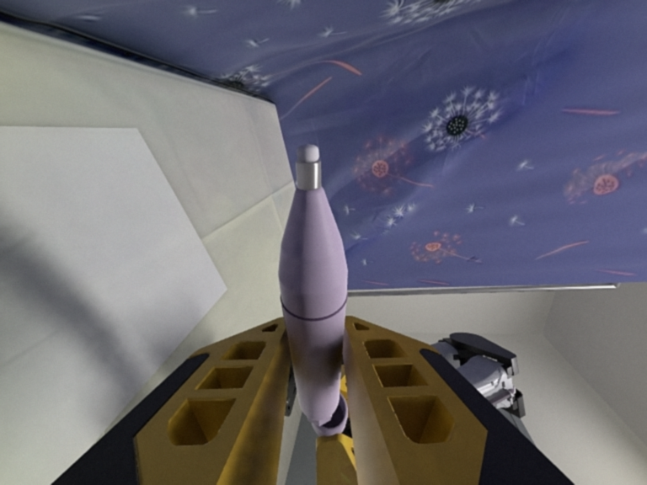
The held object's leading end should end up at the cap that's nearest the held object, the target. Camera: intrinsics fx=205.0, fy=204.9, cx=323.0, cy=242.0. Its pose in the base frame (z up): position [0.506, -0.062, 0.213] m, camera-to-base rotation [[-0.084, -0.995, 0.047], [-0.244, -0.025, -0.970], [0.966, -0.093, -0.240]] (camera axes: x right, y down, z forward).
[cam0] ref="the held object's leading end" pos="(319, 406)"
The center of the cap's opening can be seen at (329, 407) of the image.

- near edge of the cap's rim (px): (327, 428)
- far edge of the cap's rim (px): (331, 389)
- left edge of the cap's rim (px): (313, 404)
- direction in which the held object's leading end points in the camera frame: [0.01, 0.85, 0.53]
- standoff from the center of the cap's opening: 3.4 mm
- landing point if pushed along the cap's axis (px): (319, 409)
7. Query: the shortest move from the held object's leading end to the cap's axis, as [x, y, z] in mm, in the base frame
[-0.2, -2.3, 5.6]
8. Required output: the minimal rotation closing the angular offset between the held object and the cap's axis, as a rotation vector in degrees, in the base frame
[2, -2, -1]
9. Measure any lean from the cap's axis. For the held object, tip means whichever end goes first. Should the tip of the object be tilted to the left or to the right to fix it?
The tip should be tilted to the left.
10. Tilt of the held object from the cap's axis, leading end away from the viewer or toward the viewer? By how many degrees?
away, 1 degree
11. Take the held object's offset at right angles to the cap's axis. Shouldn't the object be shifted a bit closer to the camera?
No
